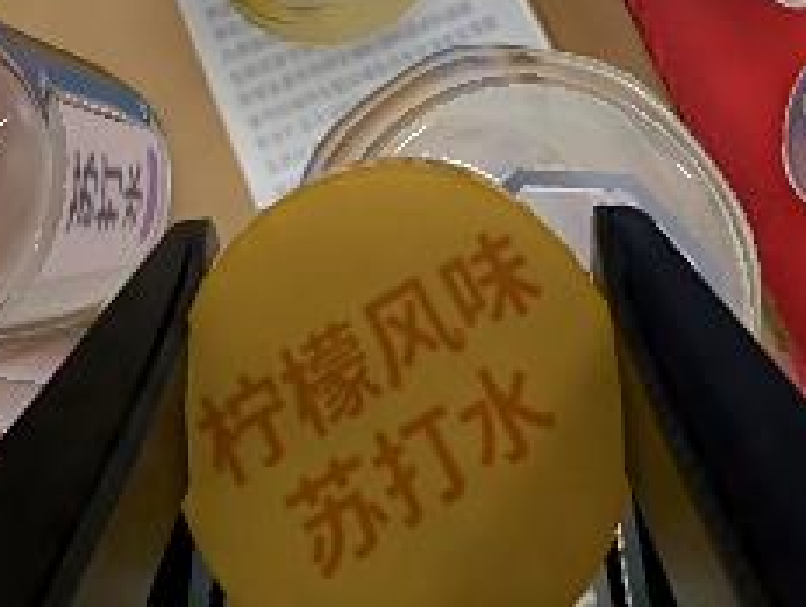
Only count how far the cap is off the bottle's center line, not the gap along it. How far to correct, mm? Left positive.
-15 mm
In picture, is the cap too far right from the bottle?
No
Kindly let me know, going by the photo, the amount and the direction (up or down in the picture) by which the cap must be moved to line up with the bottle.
Up, 3 mm
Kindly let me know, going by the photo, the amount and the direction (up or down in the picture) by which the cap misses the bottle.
Down, 3 mm
